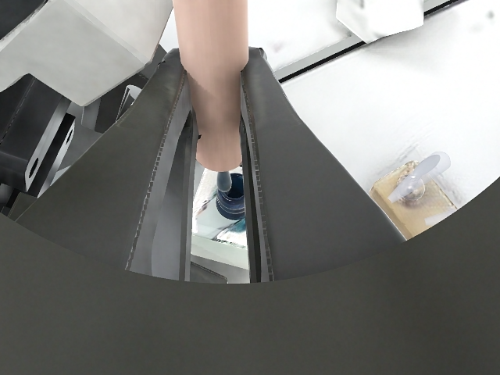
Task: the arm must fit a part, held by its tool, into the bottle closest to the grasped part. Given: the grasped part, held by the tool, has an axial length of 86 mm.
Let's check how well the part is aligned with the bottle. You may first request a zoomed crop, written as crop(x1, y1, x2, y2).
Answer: crop(190, 140, 290, 240)
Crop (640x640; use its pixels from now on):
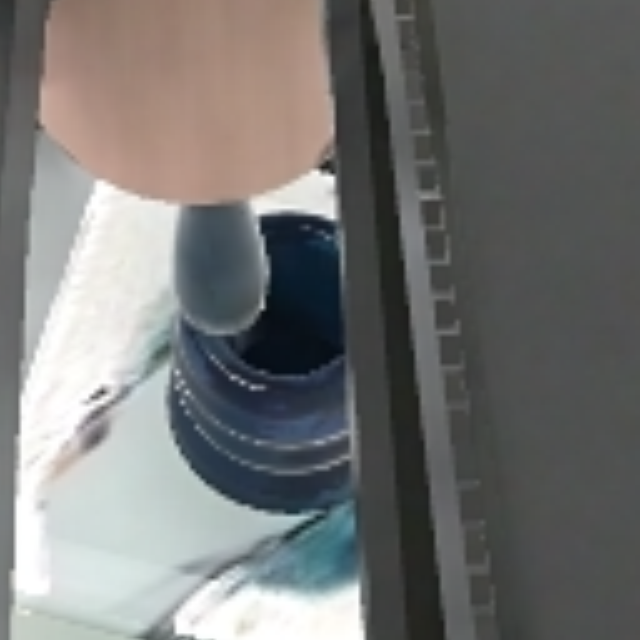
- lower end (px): (221, 305)
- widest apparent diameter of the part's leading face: 88 px
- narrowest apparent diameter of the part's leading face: 78 px
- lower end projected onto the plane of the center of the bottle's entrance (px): (224, 338)

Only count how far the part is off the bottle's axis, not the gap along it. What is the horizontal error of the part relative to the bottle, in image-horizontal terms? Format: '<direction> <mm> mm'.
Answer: left 3.4 mm
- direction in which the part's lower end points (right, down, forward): [-0.01, 0.44, 0.90]

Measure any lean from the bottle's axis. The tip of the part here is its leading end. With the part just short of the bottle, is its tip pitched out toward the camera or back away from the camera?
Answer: Out toward the camera

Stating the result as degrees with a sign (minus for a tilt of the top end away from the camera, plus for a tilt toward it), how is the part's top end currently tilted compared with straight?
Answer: -2°
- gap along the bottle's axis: 4.1 mm
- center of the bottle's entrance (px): (288, 303)

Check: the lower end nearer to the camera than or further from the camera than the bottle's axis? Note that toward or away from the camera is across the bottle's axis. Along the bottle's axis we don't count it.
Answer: nearer

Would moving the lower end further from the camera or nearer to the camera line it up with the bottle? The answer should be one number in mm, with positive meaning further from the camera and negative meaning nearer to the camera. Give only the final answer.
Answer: 1.8
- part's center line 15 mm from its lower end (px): (210, 160)
